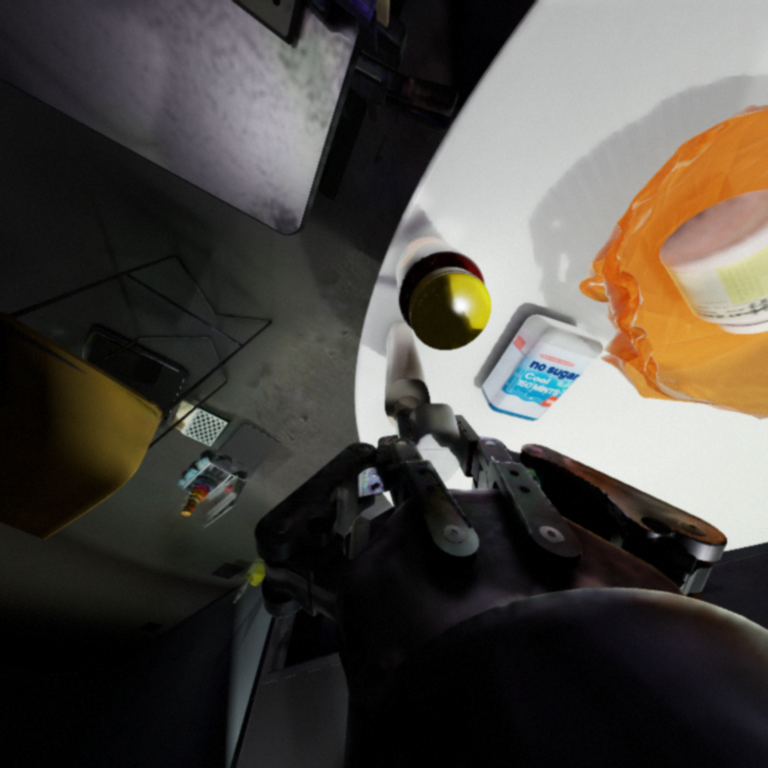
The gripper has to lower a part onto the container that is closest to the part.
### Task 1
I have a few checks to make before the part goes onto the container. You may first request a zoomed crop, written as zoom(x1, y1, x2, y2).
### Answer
zoom(390, 370, 510, 490)
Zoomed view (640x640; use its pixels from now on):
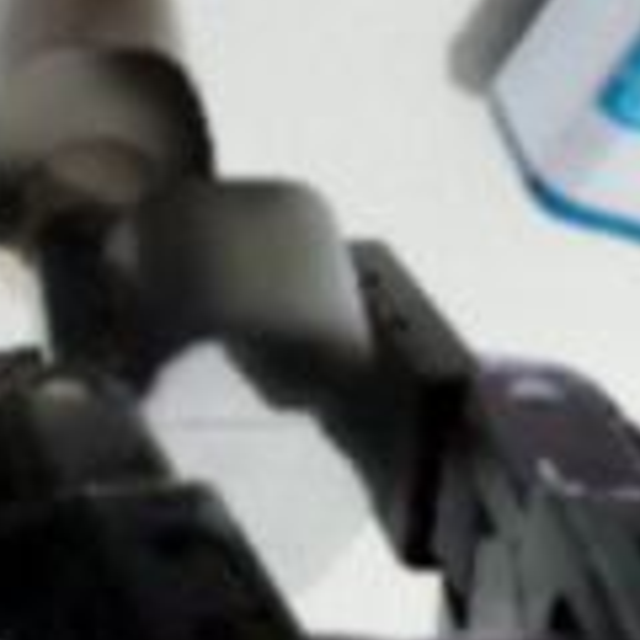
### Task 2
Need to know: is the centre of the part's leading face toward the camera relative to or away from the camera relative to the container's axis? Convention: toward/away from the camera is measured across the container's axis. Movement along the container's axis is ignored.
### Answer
away
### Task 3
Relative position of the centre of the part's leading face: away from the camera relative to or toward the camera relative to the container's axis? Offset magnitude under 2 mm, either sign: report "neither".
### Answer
away
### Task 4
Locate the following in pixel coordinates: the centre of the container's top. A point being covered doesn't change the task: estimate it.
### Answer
(101, 258)
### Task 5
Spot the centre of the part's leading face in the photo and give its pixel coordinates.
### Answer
(214, 322)
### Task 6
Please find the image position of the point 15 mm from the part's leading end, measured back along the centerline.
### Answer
(236, 425)
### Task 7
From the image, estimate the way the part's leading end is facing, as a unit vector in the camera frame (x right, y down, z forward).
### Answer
[-0.01, -0.60, 0.80]
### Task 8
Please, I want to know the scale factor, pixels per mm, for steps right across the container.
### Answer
8.1
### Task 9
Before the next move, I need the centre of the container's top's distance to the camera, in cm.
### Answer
16.9 cm
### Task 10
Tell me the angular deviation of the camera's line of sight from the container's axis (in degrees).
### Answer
43
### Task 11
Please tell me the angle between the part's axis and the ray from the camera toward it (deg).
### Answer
48
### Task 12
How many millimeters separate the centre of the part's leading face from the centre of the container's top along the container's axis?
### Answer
9.8 mm
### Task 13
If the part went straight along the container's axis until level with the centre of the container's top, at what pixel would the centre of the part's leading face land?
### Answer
(203, 264)
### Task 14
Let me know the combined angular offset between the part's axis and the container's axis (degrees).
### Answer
2
